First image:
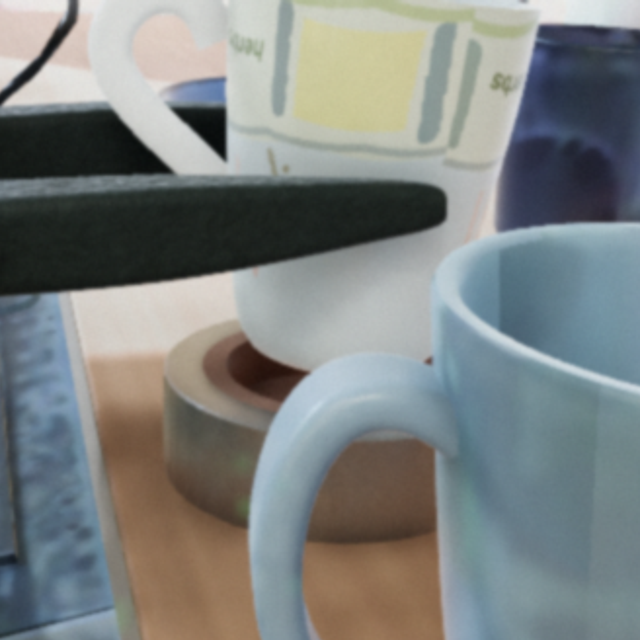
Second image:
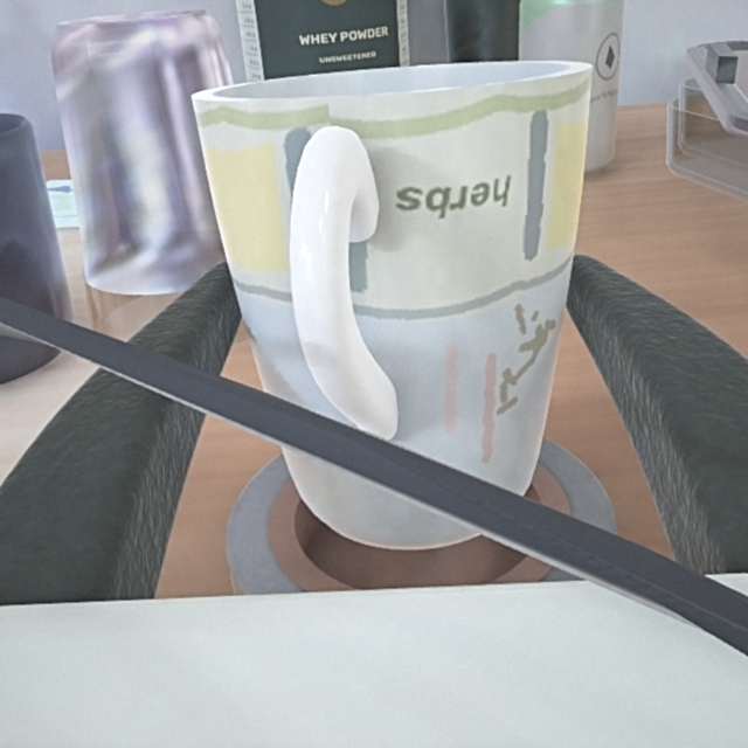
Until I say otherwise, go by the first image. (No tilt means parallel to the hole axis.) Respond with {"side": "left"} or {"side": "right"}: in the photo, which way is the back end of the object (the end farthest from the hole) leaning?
{"side": "right"}
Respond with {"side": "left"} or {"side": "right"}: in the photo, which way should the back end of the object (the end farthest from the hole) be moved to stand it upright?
{"side": "left"}
